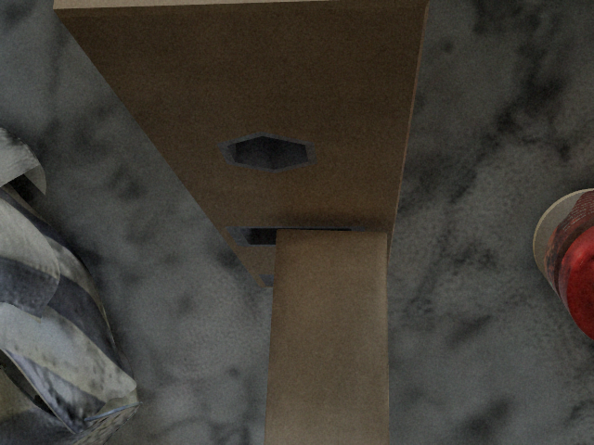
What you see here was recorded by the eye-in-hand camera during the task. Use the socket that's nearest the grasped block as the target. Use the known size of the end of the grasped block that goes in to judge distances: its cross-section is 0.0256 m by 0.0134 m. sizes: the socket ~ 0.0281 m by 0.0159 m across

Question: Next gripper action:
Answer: Tilt the grasped block's tail end 8° away from the viewer, pivoting on its leading end. Twist it 4° anticlockwise, as seen from its tail end. Move the grasped block 8.3 mm to the left and 12.2 mm away from the viewer. Then guide it straight in.
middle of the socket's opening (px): (297, 236)
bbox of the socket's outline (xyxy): [239, 228, 352, 244]
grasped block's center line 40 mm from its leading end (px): (327, 410)
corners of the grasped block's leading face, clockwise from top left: (276, 227), (386, 231), (381, 253), (278, 250)
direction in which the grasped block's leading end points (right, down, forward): [0.04, -0.91, 0.42]
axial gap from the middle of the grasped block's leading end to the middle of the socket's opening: 4.2 mm
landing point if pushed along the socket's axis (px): (330, 224)
